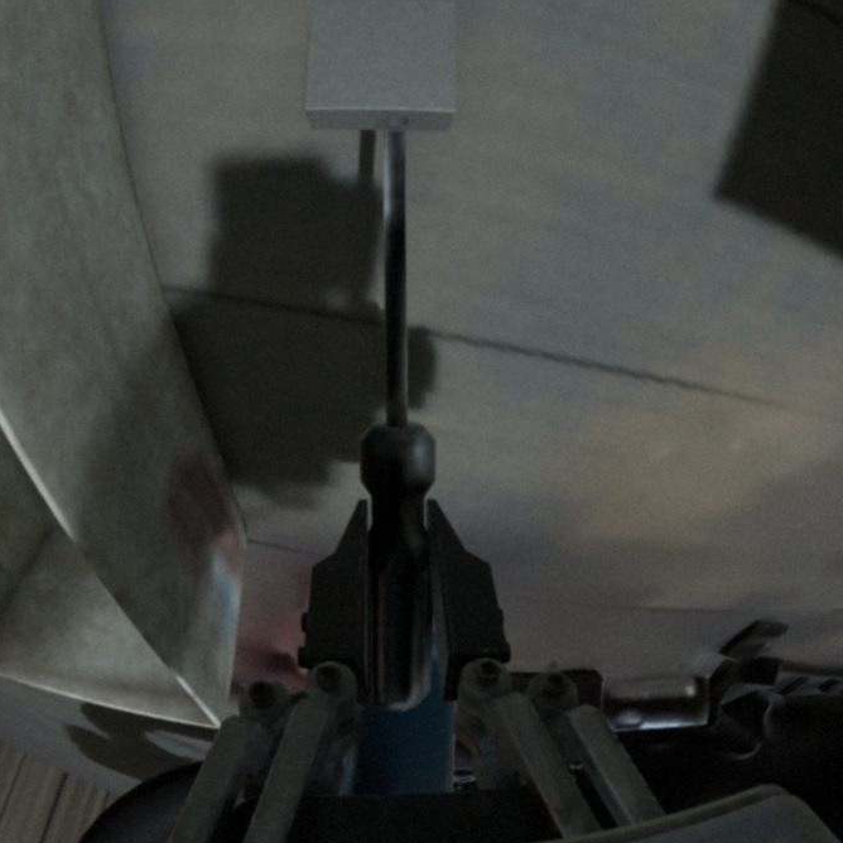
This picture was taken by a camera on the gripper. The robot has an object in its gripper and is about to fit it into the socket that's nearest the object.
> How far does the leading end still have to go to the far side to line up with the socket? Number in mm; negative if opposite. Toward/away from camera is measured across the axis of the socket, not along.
-2.1
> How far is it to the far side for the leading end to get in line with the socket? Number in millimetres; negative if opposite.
-2.1
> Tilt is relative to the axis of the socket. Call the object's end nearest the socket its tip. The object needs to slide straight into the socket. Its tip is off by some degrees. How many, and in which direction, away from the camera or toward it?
4 degrees, toward the camera.
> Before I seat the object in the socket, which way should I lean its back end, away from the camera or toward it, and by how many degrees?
Toward the camera, by 4 degrees.
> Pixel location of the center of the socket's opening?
[395, 121]
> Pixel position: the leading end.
[394, 130]
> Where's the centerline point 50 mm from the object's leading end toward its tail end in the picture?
[392, 316]
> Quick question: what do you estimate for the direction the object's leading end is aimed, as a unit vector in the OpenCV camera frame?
[0.01, -0.99, -0.15]
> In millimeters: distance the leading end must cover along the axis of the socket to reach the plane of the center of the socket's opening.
2.0 mm
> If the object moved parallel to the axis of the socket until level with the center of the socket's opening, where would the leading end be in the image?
[395, 124]
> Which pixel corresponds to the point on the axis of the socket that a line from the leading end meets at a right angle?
[395, 128]
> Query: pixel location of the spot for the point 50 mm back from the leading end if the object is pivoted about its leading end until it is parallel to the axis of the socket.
[391, 316]
